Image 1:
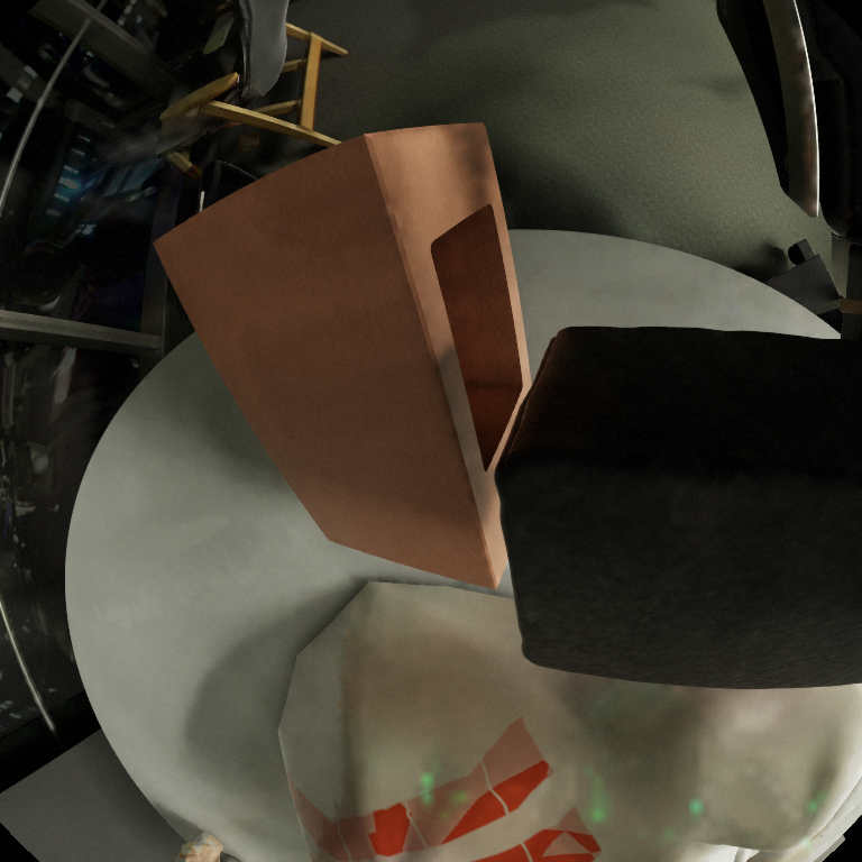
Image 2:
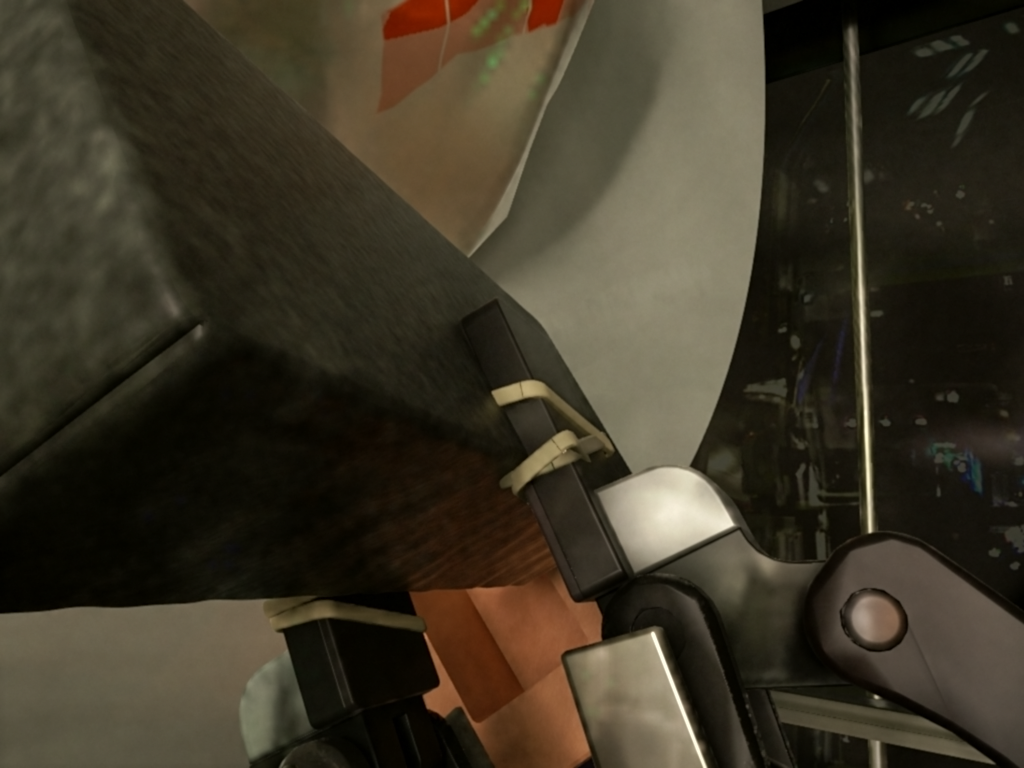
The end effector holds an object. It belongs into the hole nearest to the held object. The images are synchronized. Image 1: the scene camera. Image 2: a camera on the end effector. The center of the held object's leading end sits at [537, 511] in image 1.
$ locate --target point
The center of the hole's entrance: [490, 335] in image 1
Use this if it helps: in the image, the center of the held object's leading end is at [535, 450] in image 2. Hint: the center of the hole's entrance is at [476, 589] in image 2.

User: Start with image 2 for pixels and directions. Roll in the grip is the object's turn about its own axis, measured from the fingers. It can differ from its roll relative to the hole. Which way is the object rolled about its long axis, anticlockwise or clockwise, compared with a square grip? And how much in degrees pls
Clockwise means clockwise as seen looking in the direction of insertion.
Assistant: anticlockwise, 4 degrees
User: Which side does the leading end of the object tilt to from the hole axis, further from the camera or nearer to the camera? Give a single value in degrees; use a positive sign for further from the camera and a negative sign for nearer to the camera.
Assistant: 0
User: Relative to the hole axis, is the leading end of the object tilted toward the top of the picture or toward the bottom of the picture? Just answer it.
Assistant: up
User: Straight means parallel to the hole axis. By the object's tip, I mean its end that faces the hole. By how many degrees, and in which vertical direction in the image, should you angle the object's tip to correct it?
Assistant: 3° down
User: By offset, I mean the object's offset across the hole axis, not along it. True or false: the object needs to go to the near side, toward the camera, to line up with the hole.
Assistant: False
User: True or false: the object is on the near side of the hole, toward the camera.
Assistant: True
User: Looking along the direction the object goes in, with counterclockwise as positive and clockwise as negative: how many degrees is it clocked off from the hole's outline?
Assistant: -6°
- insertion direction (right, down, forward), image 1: [-0.88, -0.10, 0.47]
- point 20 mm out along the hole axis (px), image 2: [438, 586]
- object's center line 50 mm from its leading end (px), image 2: [430, 405]
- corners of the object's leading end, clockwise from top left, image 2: [433, 404], [545, 327], [652, 503], [524, 582]
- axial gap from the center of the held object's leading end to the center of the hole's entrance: 16.6 mm
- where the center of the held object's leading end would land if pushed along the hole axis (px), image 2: [558, 463]
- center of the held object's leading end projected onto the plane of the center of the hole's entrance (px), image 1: [441, 494]
